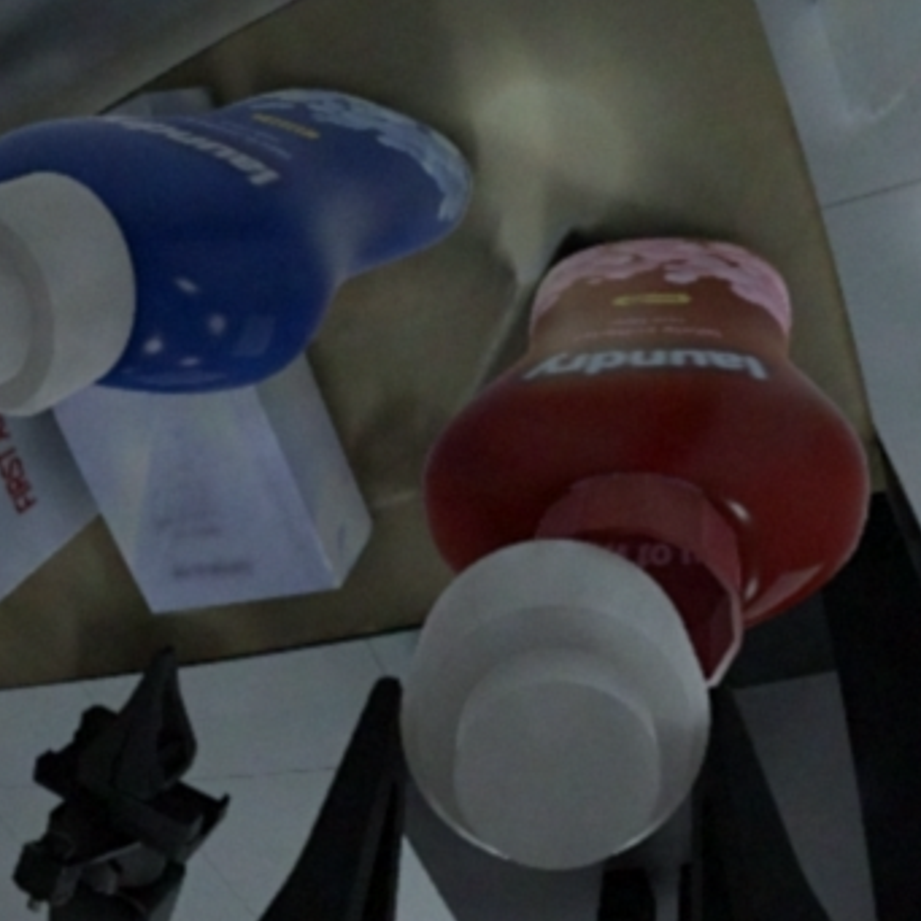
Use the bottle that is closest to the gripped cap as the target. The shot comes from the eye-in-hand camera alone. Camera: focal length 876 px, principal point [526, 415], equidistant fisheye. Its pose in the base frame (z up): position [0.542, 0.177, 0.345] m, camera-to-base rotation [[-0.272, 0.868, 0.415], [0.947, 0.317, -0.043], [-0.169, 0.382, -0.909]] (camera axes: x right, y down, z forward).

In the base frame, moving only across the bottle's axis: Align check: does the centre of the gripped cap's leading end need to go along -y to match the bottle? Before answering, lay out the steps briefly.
Move right ≈ 10.4 mm, along [-0.18, 0.98, 0.00]
Move to the far side ≈ -1.6 mm, along [0.98, 0.18, 0.00]
y: 10.4 × 0.98 + -1.6 × 0.18 = 9.9 mm
Answer: no
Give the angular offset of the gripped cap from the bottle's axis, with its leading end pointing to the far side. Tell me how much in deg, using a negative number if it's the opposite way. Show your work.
If it were straight, the gripped cap would be seen about 41° from end-on
It's seen about 22° from end-on
Its rear end leans 41 - 22 = 19° to the near side, so its leading end points to the far side
Answer: +19
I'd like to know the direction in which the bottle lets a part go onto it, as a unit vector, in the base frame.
[0.00, 0.00, -1.00]
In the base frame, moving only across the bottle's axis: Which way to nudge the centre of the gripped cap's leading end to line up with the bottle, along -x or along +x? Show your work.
Move right ≈ 10.4 mm, along [-0.18, 0.98, 0.00]
Move to the far side ≈ -1.6 mm, along [0.98, 0.18, 0.00]
x: 10.4 × -0.18 + -1.6 × 0.98 = -3.4 mm
Answer: -x
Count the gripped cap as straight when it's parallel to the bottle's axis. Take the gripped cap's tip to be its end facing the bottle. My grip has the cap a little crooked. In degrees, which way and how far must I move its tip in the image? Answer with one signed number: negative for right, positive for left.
-6°
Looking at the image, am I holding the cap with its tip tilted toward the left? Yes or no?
Yes
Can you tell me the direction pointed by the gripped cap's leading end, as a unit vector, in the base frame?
[0.34, -0.05, -0.94]
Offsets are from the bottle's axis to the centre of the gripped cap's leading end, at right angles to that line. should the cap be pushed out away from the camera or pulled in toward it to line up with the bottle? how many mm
pulled in toward the camera, 1.6 mm
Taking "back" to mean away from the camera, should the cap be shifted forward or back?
forward
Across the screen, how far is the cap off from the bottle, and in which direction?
10.4 mm to the left
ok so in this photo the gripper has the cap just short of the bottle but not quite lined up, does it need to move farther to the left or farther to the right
farther to the right
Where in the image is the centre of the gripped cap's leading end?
[553, 682]
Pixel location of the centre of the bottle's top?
[627, 626]
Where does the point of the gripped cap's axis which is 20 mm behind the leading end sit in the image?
[554, 735]
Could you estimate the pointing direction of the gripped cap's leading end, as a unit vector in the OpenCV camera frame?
[0.02, -0.08, 1.00]
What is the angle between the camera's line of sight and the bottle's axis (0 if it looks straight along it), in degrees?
36 degrees
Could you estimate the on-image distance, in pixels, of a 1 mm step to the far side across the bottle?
4.6
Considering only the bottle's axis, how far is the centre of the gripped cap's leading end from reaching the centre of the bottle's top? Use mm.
16.2 mm
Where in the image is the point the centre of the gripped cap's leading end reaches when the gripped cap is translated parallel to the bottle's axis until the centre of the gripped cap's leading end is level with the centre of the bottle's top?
[566, 623]
